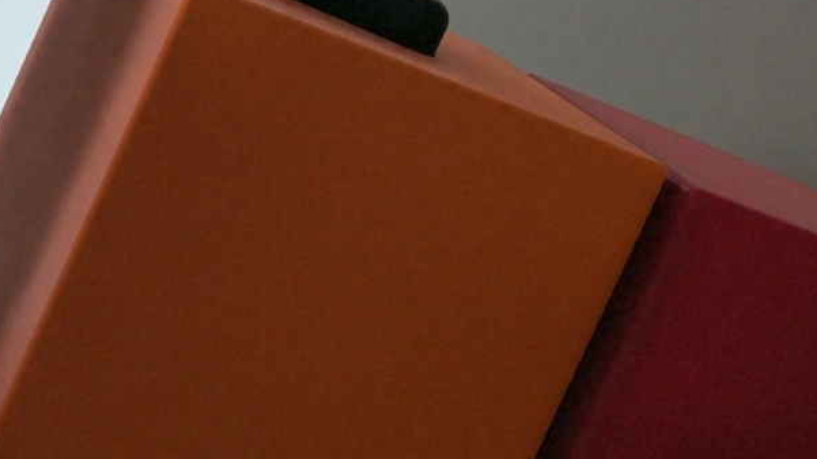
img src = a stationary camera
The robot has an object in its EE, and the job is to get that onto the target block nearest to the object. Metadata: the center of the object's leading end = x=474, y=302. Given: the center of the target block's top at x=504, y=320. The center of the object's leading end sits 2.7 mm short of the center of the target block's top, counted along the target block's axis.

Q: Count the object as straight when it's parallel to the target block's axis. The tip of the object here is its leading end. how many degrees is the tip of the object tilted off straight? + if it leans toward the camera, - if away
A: -2.9°
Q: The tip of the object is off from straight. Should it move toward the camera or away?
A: toward
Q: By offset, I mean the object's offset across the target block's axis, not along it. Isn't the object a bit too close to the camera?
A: No
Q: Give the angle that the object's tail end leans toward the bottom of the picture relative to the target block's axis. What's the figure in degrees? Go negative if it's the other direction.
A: 0.2
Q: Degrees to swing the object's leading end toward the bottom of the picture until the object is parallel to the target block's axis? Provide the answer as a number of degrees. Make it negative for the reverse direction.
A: 0.2
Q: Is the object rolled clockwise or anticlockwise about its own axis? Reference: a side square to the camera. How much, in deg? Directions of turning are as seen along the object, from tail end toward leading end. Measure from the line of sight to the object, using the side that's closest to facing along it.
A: Clockwise, 14.6°
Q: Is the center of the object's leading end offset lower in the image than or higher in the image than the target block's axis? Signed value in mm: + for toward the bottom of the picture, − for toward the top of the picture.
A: -0.9
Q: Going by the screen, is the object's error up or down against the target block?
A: The error is up on the screen.
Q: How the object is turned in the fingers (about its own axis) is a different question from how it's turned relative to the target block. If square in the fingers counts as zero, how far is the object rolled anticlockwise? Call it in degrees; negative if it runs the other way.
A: 1.4
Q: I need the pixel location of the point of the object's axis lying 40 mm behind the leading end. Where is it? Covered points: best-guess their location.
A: x=127, y=193
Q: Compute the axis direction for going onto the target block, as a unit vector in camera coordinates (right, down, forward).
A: [0.81, 0.34, 0.47]
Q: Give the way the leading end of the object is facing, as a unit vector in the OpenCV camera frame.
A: [0.79, 0.34, 0.51]
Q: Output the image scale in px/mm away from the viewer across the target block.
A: 4.1
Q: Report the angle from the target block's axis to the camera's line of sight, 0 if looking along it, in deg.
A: 63.3°
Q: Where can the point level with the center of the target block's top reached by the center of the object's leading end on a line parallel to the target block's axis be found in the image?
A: x=495, y=309
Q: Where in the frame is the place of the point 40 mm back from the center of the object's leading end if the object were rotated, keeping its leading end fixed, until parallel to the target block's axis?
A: x=123, y=191
